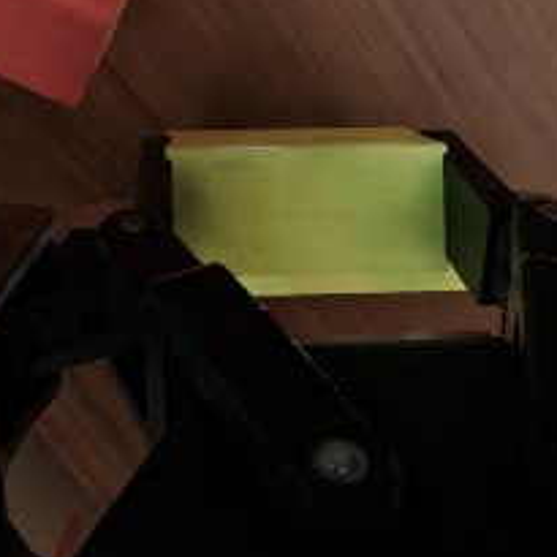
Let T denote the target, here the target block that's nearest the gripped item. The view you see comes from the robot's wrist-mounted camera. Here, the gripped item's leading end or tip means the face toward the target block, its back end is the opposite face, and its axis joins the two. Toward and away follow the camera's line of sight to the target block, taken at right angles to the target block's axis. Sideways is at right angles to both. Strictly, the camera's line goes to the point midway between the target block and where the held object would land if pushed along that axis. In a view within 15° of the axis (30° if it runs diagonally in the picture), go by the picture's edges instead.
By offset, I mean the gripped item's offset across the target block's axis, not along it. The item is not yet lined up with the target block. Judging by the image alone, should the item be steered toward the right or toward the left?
Toward the right
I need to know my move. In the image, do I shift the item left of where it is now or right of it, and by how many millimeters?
Right of it, 1 mm
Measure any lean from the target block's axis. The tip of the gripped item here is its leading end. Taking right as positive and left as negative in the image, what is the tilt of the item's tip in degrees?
-3°
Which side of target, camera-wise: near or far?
Near.
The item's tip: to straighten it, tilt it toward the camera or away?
Toward, by 7°.
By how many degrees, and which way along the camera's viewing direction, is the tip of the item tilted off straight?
7° away from the camera
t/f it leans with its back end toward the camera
true
